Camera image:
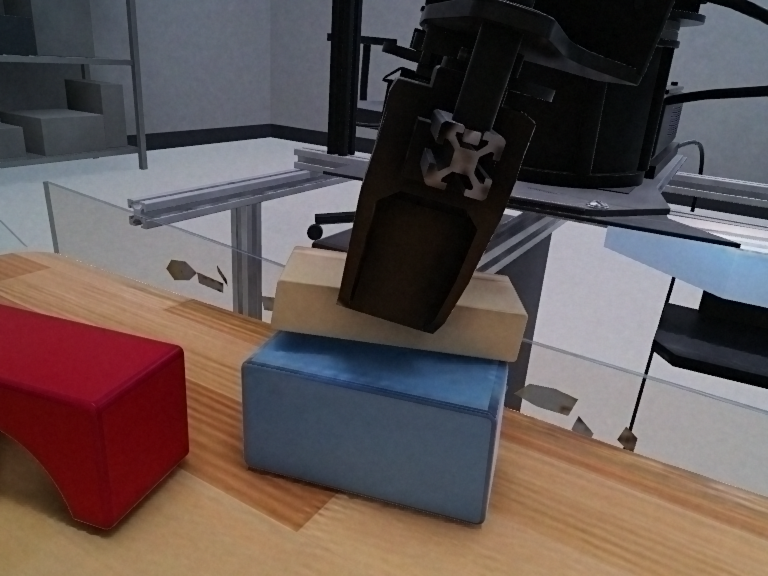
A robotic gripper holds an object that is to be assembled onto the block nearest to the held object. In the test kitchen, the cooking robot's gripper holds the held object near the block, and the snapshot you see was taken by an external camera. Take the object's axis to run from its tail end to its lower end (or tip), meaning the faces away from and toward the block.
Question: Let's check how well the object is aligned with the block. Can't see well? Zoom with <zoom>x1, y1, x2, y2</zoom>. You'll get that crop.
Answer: <zoom>140, 116, 600, 576</zoom>
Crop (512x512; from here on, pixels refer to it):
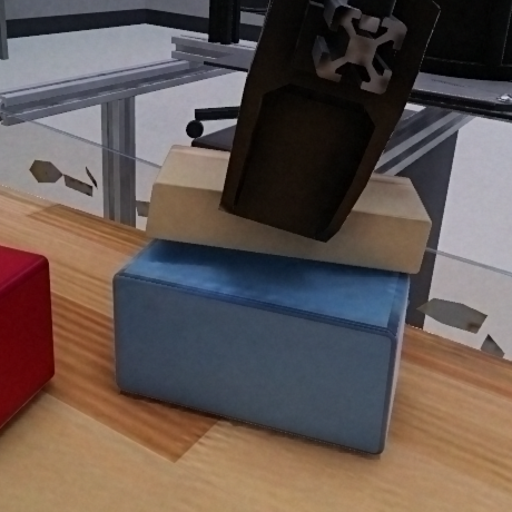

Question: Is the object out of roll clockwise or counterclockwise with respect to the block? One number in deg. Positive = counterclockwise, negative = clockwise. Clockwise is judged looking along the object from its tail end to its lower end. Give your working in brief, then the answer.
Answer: Across its lower end, its midline runs from (154, 213) to (408, 248)
Matched to the block, that would run from (165, 200) to (409, 264)
So it's rolled about 16° counterclockwise
Answer: 16

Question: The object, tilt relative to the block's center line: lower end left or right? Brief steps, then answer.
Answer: Lower end at (282, 231)
10 mm back along its center line: (289, 191)
If it were straight, that would be at (285, 191)
The difference has a component of 3.4 px right
At about 4.4 px/mm, that's 3.4 / 4.4 = 0.8 mm
Its tail end leans asin(0.8 / 10) = 5° that way, so its lower end points left
Answer: Left

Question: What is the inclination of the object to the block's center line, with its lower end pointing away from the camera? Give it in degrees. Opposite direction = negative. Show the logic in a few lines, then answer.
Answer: If it were straight, the object would be seen about 65° from end-on
It's seen about 65° from end-on
Its tail end leans 65 - 65 = 0°
Answer: 0

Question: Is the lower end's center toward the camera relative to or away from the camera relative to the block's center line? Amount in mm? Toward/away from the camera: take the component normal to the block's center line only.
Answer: Away, 13.5 mm

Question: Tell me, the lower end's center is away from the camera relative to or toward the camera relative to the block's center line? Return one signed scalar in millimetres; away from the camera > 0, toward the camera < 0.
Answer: 13.5

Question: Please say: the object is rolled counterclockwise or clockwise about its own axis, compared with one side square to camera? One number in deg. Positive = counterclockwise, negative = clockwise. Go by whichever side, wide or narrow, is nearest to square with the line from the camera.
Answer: 4
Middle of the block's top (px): (266, 271)
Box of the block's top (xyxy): [110, 222, 410, 334]
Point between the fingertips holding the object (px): (273, 194)
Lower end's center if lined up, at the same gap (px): (267, 256)
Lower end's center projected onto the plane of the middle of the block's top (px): (281, 244)
